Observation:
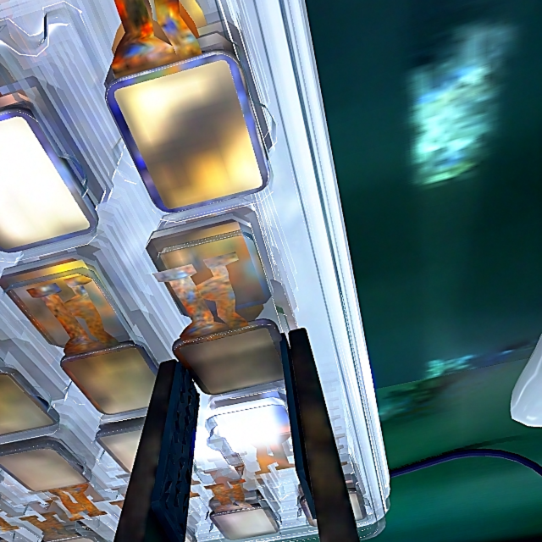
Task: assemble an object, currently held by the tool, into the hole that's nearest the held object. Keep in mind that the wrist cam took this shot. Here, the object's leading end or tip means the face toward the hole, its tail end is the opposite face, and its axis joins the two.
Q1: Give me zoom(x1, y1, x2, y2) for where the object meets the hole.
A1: zoom(60, 150, 370, 460)
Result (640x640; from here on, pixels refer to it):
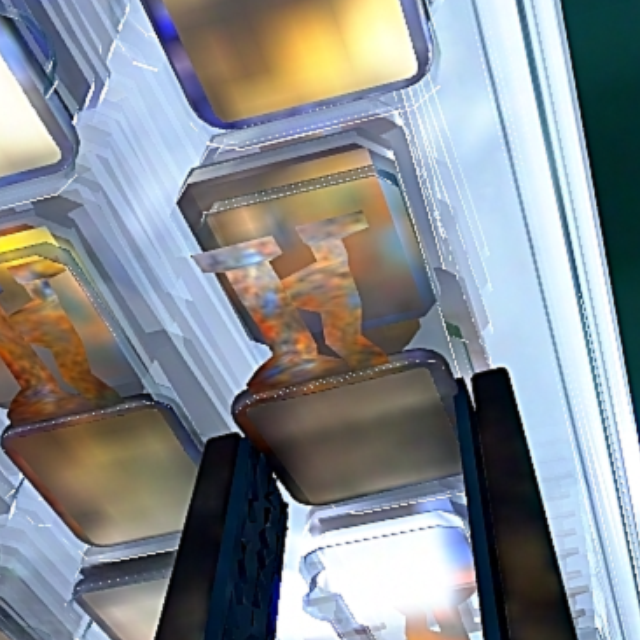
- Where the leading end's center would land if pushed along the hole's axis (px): [363, 389]

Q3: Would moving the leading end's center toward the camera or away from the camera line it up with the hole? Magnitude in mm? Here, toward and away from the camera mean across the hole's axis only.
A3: Toward, 4.9 mm

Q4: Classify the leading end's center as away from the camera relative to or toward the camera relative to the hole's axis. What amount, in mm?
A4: Away, 4.9 mm
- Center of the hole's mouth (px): [363, 369]
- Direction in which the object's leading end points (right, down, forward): [-0.13, -0.74, 0.66]

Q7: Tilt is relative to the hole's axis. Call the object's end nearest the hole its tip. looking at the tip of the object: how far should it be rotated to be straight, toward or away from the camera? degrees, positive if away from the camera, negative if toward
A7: +9°

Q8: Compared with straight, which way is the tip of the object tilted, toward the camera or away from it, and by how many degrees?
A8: Toward the camera, 9°
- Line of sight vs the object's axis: 59°

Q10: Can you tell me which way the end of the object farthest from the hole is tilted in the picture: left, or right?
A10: Right
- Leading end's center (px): [363, 427]

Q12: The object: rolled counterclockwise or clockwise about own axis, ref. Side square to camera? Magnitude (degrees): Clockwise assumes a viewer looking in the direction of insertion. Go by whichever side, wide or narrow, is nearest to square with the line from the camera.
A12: Counterclockwise, 13°
